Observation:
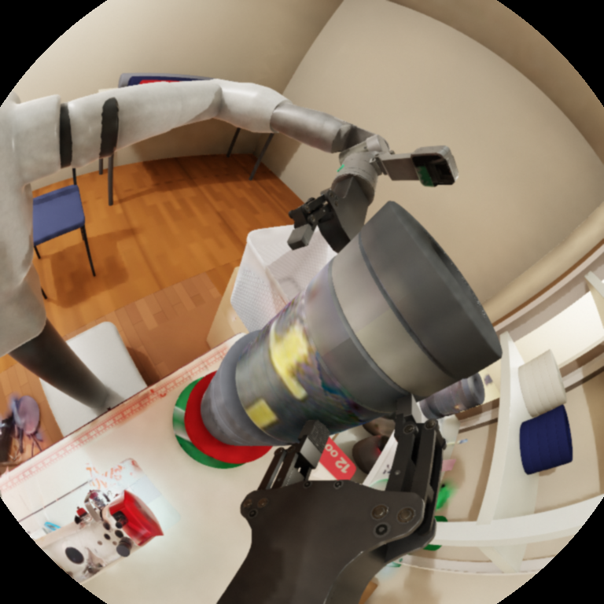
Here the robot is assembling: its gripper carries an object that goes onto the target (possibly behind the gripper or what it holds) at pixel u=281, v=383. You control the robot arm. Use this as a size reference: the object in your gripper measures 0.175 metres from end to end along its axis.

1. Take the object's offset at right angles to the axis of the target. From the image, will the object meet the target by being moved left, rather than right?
Yes

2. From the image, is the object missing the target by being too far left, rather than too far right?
No

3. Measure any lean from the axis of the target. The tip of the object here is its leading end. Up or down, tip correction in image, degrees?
Up 7°

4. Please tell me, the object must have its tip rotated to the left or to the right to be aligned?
To the right.

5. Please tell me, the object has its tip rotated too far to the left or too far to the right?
Too far to the left.

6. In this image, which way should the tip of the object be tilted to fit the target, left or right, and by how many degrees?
Right, 8 degrees

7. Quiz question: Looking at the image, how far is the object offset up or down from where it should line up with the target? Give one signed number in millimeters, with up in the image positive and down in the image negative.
-5.6 mm
